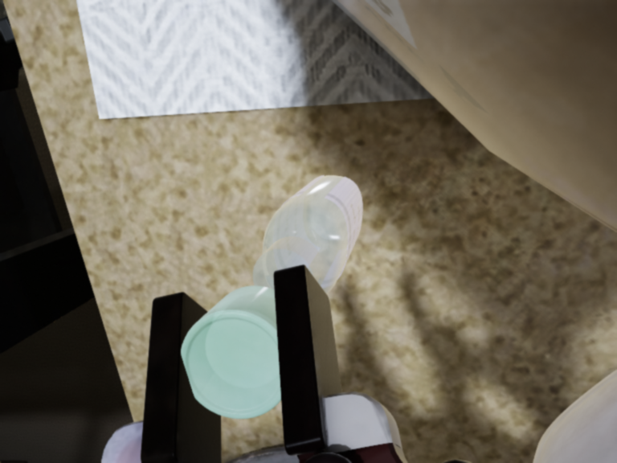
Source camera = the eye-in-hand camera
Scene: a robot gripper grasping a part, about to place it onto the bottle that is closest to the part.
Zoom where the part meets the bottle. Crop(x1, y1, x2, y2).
crop(180, 230, 380, 430)
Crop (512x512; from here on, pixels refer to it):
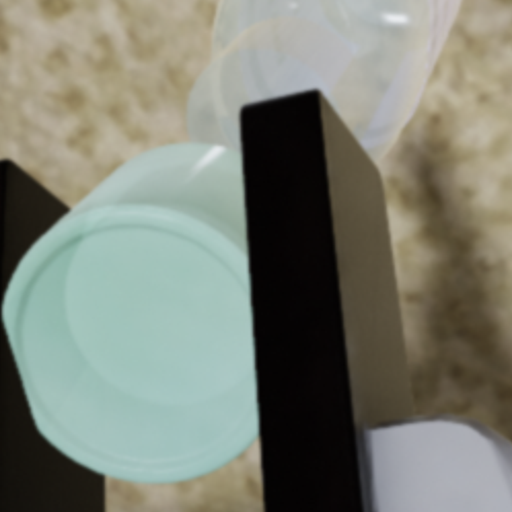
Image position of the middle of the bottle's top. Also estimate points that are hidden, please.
[263, 125]
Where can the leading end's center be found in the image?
[198, 259]
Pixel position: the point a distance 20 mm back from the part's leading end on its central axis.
[141, 346]
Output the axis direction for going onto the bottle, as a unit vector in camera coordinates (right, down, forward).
[0.22, -0.27, 0.94]
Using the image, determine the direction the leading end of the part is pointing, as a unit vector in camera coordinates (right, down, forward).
[0.13, -0.16, 0.98]
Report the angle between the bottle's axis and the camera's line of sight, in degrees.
27°
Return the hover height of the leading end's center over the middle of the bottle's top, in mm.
23 mm
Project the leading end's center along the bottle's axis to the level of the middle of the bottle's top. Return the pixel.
[261, 167]
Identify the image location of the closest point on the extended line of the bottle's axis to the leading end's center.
[199, 210]
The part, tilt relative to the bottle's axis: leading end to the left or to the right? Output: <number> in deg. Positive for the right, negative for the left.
-5
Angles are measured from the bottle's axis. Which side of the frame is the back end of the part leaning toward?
Right
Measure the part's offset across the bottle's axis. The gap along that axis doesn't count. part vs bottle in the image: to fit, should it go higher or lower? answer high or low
high
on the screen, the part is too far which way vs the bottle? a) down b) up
a
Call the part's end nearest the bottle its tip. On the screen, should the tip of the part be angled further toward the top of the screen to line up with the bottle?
Yes
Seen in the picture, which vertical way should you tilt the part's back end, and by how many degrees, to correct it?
Down, 7°
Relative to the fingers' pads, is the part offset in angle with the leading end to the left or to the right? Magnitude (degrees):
0°
